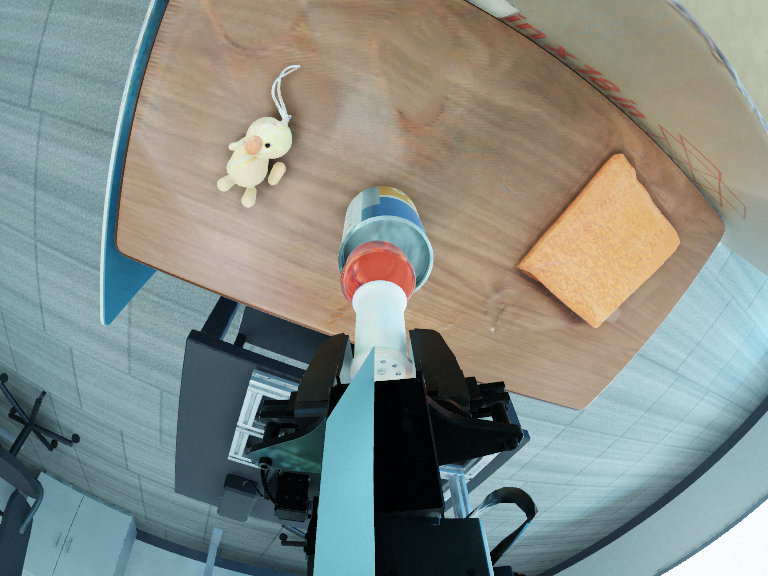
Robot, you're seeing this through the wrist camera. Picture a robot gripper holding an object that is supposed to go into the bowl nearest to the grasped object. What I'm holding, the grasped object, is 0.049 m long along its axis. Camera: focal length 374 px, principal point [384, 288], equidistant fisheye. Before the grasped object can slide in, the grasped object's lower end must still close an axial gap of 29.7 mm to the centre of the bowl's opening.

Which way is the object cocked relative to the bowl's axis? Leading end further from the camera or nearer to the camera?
Nearer
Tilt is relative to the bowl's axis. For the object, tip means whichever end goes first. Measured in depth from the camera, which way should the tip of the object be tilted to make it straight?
Away from the camera
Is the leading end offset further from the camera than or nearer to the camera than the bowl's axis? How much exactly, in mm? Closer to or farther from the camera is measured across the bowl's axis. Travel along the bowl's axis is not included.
Nearer, 6 mm
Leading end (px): [379, 301]
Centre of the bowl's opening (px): [378, 283]
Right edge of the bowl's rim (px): [412, 281]
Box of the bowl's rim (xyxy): [344, 252, 412, 311]
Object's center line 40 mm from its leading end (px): [381, 358]
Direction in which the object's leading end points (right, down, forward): [-0.02, -0.63, 0.78]
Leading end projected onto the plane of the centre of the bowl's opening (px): [378, 275]
